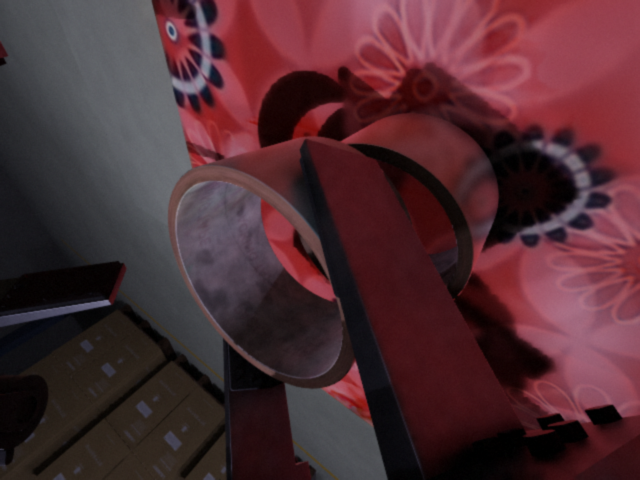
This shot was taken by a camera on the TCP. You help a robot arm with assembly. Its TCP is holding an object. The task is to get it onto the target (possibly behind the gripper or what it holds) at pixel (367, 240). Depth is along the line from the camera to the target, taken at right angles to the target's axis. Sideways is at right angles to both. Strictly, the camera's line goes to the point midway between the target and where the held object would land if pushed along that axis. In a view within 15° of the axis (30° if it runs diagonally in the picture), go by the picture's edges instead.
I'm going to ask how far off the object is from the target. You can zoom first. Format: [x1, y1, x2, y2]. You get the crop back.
[160, 0, 540, 380]
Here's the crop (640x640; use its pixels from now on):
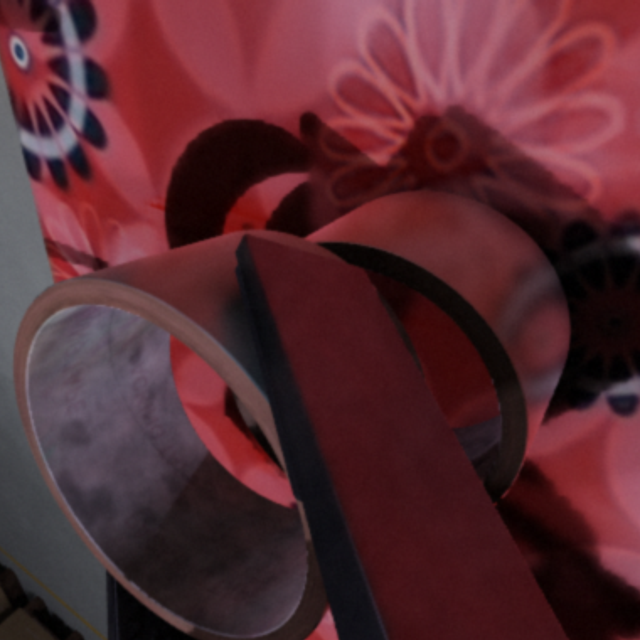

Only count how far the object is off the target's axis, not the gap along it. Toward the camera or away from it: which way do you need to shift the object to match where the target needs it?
Toward

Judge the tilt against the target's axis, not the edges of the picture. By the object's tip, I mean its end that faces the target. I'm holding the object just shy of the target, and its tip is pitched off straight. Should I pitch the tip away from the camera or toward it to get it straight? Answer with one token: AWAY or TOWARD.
TOWARD

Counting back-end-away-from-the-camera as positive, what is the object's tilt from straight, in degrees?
-6 degrees

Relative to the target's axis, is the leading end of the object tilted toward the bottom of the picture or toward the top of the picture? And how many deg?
down, 3 deg

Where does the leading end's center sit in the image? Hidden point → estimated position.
(273, 393)

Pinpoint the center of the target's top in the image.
(350, 404)

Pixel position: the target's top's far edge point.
(276, 466)

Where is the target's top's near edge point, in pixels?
(471, 300)

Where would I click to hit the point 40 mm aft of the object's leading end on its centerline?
(170, 468)

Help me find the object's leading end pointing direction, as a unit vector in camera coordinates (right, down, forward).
[0.56, -0.42, 0.72]

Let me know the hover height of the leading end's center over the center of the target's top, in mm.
9 mm

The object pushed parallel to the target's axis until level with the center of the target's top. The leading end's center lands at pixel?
(292, 377)

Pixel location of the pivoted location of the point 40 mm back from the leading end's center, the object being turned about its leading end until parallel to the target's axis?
(171, 483)
